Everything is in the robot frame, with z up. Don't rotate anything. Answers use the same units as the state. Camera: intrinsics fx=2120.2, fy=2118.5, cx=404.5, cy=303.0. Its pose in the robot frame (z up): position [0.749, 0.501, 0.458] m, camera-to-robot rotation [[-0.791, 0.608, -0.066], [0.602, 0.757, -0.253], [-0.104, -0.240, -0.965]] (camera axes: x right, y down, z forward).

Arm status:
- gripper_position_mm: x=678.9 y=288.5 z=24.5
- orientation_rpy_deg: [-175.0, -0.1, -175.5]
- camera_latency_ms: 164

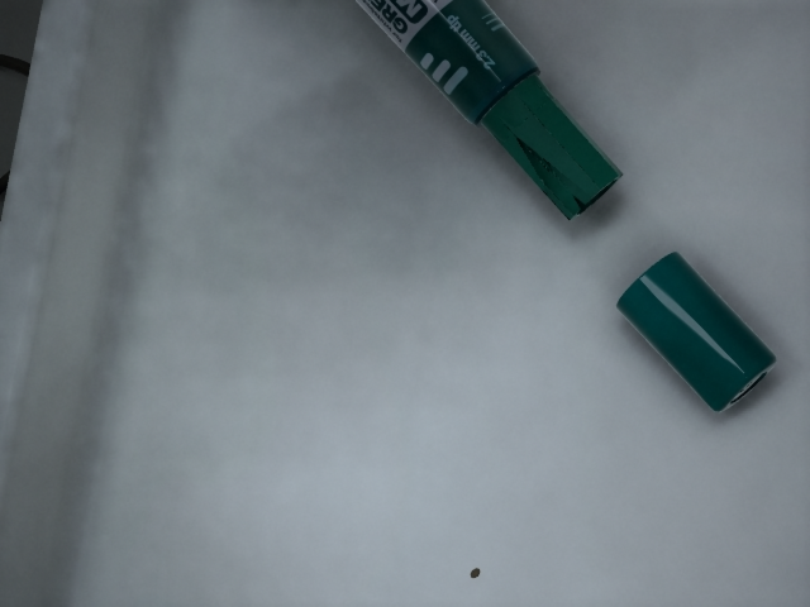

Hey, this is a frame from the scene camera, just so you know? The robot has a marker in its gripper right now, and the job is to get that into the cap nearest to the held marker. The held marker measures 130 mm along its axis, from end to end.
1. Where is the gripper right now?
x=678.9 y=288.5 z=24.5
